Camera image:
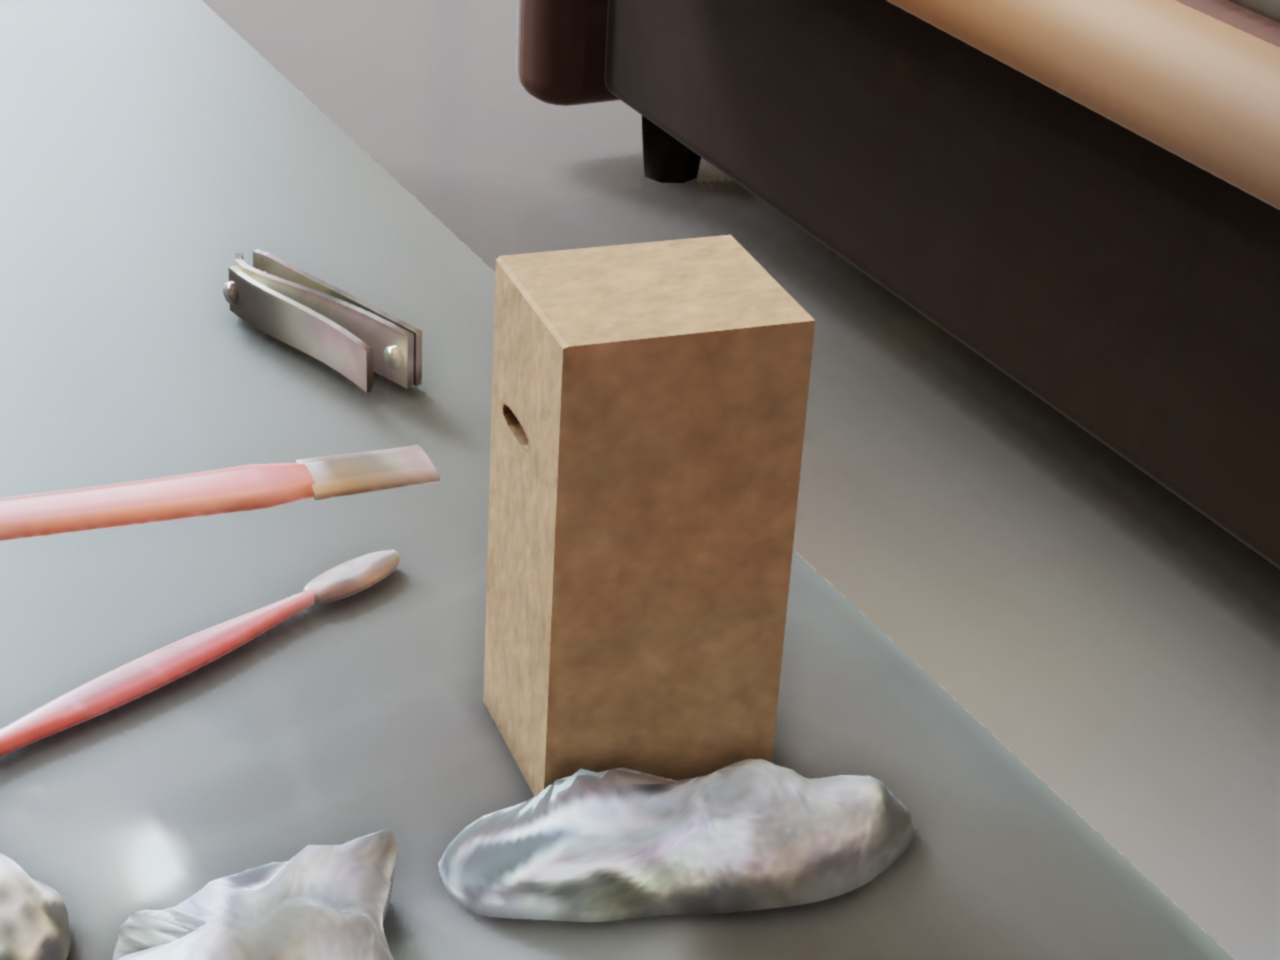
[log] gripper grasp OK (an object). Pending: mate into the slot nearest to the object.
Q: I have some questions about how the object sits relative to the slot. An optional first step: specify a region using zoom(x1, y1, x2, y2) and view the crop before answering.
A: zoom(180, 250, 670, 740)
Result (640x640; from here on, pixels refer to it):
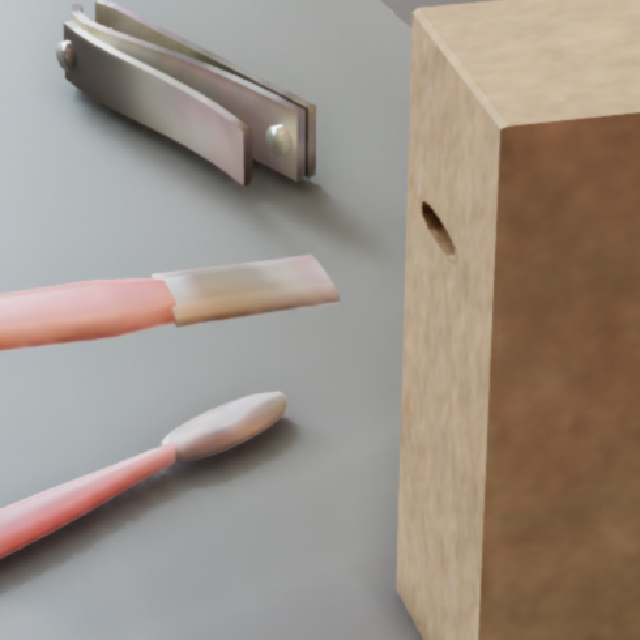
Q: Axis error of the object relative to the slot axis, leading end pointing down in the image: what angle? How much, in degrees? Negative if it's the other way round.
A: -0.5
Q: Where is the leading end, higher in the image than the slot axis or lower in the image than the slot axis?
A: Lower
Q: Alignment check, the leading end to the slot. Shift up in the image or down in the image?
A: Up
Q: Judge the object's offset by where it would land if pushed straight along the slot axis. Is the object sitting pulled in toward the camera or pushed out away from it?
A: Pulled in toward the camera, 2.1 mm.
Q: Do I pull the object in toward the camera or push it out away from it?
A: Push it out away from the camera, 2.1 mm.
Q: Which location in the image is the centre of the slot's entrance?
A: [438, 230]
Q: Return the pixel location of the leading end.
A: [325, 278]
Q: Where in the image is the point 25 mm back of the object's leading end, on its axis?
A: [44, 314]
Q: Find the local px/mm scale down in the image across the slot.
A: 11.1
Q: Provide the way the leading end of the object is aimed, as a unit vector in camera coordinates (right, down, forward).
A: [0.93, -0.13, 0.34]
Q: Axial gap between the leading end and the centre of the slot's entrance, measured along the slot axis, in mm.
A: 11.4 mm
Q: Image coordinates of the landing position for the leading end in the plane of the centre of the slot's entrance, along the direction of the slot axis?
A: [448, 263]
